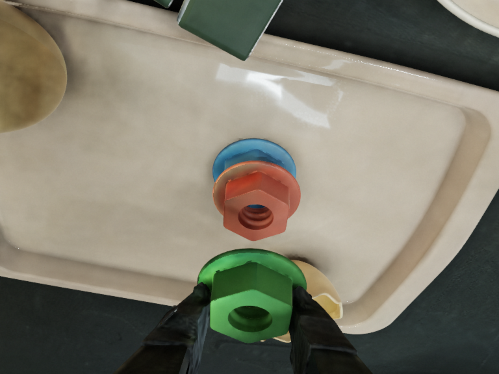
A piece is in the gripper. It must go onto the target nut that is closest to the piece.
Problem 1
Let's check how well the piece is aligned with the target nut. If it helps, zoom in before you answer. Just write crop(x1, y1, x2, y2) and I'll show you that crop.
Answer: crop(140, 130, 350, 340)
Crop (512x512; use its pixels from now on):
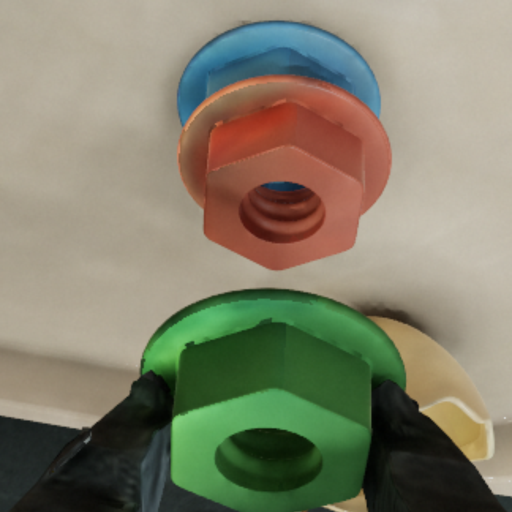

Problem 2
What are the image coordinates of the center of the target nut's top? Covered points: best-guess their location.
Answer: [281, 213]

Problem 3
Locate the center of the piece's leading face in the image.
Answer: [272, 374]

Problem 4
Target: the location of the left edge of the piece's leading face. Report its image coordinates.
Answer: [141, 367]

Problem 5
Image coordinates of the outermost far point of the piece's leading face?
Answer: [269, 453]

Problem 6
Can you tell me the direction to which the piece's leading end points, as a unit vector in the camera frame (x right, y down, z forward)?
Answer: [0.04, -0.64, 0.77]

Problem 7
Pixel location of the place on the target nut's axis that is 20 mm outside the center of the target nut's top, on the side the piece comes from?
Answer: [277, 313]

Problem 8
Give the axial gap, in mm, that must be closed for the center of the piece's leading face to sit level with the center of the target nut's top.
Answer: 32.3 mm

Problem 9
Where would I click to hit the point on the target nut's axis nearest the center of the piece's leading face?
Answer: [274, 384]

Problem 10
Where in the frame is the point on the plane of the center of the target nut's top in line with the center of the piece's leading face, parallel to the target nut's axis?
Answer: [280, 203]

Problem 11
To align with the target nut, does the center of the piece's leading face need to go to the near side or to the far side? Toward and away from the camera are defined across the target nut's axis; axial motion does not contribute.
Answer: Far side

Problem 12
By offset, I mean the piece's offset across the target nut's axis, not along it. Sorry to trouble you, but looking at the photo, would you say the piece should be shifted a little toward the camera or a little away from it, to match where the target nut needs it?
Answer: away

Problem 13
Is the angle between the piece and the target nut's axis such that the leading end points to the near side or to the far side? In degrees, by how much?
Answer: Far side, 1 deg

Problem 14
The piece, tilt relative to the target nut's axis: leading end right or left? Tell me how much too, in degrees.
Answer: 0 deg
